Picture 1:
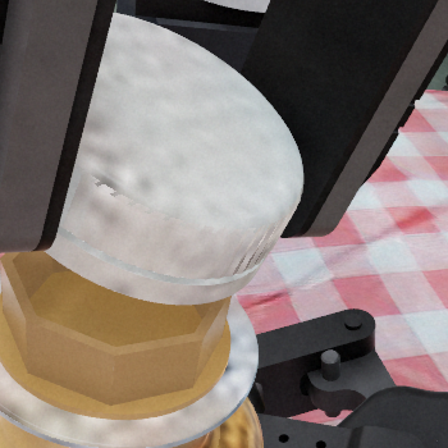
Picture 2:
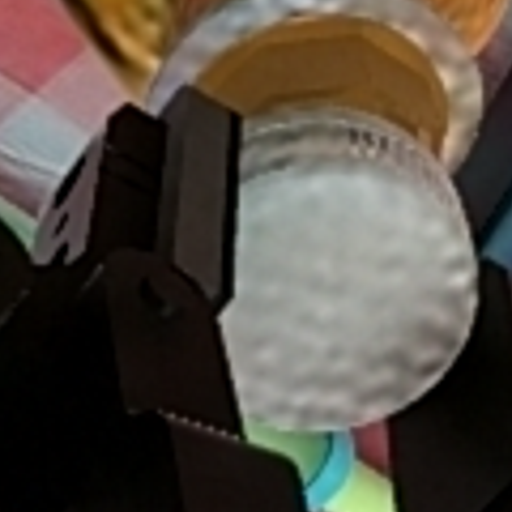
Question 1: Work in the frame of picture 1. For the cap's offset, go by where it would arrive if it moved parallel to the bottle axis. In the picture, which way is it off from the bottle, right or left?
right

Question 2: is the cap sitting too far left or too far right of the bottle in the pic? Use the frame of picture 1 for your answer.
too far right

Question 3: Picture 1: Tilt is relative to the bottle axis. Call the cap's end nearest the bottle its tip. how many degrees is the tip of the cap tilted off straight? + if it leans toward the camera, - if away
-4°

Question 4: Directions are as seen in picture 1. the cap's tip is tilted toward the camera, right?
no

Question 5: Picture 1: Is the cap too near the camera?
No

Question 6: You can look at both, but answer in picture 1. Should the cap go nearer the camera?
Yes

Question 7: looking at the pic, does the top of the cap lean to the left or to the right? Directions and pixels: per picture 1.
right

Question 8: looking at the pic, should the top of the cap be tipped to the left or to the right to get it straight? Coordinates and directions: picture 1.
left

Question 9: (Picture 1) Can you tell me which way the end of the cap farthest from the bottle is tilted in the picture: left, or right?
Right
